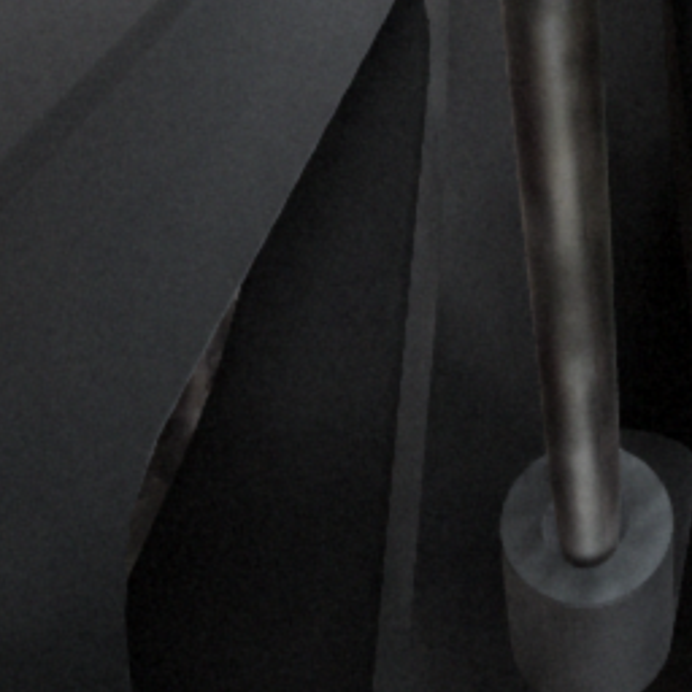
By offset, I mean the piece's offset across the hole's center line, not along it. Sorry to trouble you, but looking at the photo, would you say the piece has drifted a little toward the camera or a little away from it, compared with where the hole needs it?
toward

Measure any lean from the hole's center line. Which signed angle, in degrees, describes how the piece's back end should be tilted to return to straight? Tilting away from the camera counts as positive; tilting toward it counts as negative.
+2.7°

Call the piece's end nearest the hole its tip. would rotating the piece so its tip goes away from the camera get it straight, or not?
no
